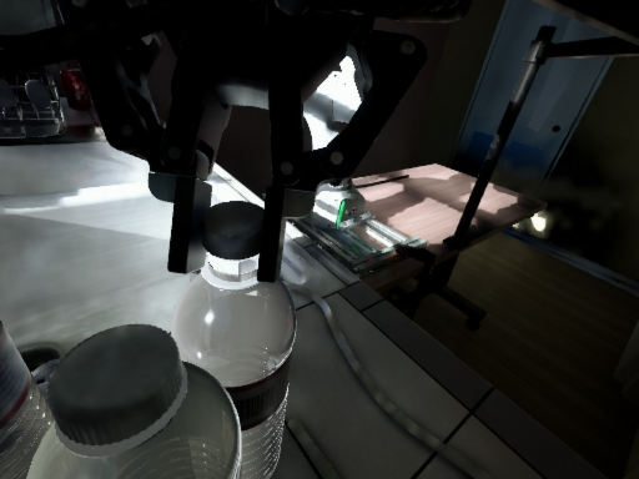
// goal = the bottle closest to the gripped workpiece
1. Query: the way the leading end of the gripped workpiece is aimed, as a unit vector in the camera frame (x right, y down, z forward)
[-0.11, 0.78, 0.62]
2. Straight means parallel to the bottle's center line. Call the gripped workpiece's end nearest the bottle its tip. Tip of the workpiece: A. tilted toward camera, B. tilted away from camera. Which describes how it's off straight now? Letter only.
B
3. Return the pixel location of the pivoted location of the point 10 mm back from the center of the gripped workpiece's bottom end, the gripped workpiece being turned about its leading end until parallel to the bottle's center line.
x=236, y=218
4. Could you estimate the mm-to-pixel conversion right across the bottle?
2.3
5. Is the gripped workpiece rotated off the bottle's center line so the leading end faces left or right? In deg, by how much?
3 degrees right
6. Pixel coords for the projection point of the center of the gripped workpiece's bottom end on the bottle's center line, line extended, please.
x=236, y=238
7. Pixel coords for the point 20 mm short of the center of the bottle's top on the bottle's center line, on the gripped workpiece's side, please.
x=236, y=206
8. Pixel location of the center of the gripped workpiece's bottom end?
x=237, y=238
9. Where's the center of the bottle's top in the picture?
x=236, y=246
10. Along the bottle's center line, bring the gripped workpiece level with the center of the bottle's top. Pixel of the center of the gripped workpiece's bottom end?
x=237, y=245
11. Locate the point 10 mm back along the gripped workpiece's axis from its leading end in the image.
x=235, y=220
